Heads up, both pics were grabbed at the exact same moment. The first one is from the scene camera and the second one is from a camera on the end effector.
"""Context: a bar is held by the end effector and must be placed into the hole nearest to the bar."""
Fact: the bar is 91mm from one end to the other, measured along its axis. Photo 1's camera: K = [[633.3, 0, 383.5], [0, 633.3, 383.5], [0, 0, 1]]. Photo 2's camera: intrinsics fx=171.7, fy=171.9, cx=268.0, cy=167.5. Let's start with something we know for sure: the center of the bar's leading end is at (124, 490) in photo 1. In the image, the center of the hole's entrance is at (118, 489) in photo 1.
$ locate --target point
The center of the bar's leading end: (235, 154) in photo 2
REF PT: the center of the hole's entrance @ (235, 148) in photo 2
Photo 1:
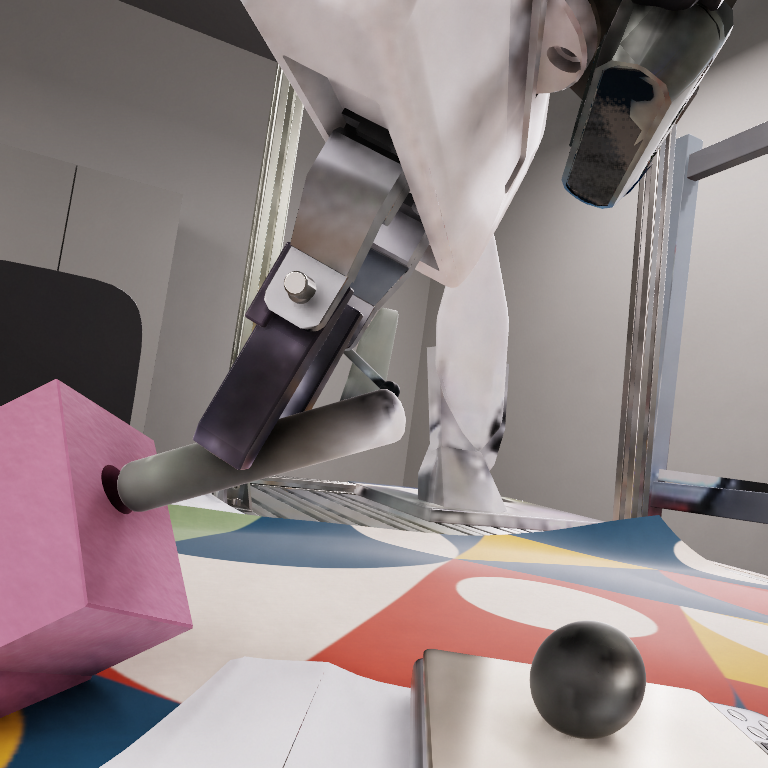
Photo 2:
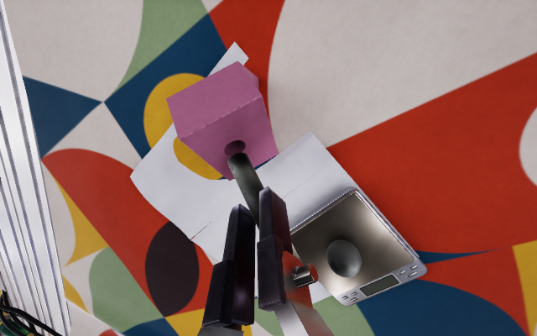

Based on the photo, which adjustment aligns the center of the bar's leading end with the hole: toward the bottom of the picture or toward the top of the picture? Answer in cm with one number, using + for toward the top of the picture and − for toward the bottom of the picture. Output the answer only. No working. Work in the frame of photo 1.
0.11

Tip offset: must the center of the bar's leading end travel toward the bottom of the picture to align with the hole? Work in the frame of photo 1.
no

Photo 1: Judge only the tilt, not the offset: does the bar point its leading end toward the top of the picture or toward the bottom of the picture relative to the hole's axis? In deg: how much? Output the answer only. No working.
up, 9.2 degrees

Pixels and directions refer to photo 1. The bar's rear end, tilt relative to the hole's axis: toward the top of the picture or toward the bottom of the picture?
down

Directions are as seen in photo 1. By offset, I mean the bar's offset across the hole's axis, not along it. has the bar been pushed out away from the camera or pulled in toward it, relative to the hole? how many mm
pulled in toward the camera, 3.2 mm

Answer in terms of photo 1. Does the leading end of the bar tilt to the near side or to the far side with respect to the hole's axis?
far side

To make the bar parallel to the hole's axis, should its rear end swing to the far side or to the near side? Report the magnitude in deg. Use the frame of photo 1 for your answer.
far side, 7.2 degrees
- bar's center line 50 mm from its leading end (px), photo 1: (271, 448)
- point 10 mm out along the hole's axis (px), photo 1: (146, 475)
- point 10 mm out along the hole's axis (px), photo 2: (240, 158)
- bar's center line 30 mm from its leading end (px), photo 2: (253, 190)
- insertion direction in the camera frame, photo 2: [-0.45, -0.78, 0.43]
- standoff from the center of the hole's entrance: 0.32 cm
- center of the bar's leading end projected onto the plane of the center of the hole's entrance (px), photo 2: (233, 151)
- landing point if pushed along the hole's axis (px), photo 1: (115, 494)
